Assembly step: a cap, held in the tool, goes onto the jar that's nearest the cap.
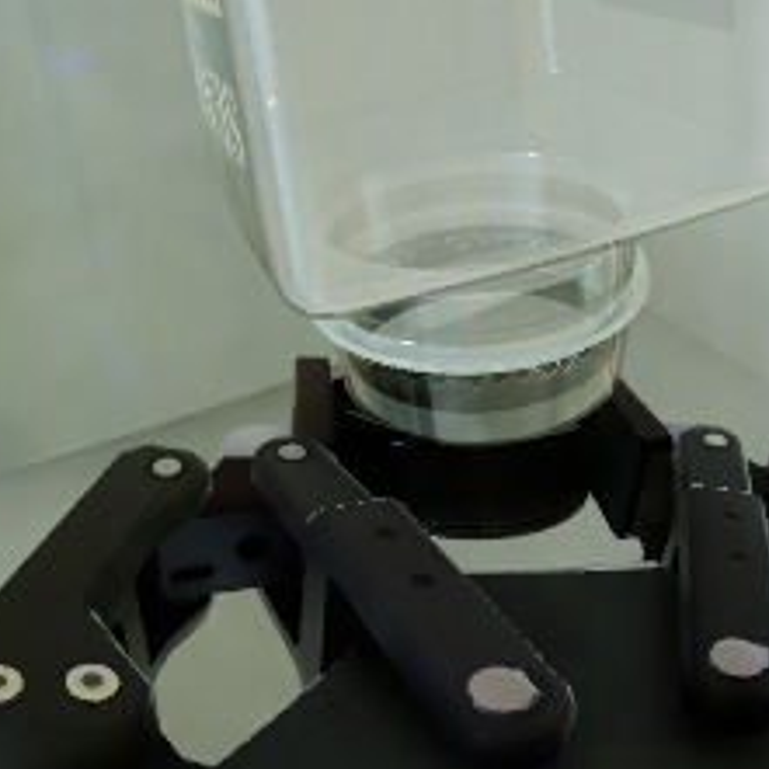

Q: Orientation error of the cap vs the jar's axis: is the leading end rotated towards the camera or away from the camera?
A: away

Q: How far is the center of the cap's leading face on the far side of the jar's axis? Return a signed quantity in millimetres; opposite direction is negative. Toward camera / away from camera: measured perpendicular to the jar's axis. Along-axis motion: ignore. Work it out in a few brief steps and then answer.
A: Leading end at (463, 394), jar at (483, 357)
Gap along the axis ≈ 17.8 mm
Pushed straight on, it lands at (457, 318)
Its miss has a component of 40.8 px away from the camera
Scale that way ≈ 2.92 px/mm
Offset = 40.8 / 2.92 = 14.0 mm
Answer: 14.0

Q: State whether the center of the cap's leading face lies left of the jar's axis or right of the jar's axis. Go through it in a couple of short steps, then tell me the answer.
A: Leading end at (463, 394), jar at (483, 357)
Gap along the axis ≈ 17.8 mm
Pushed straight on, it lands at (457, 318)
Its miss has a component of 23.7 px left
Scale that way ≈ 5.54 px/mm
Offset = 23.7 / 5.54 = 4.3 mm
Answer: left

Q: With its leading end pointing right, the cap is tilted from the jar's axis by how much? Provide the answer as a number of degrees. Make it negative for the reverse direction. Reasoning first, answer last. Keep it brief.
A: Leading end at (463, 394)
10 mm back along its center line: (459, 441)
If it were straight, that would be at (466, 433)
The difference has a component of 7.2 px left
At about 4.91 px/mm, that's 7.2 / 4.91 = 1.5 mm
Its back end leans asin(1.5 / 10) = 9° that way, so its leading end points right
Answer: 9
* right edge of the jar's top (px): (623, 343)
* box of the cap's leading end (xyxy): [326, 361, 599, 440]
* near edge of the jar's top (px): (491, 447)
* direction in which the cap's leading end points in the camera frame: [0.05, -1.00, -0.06]
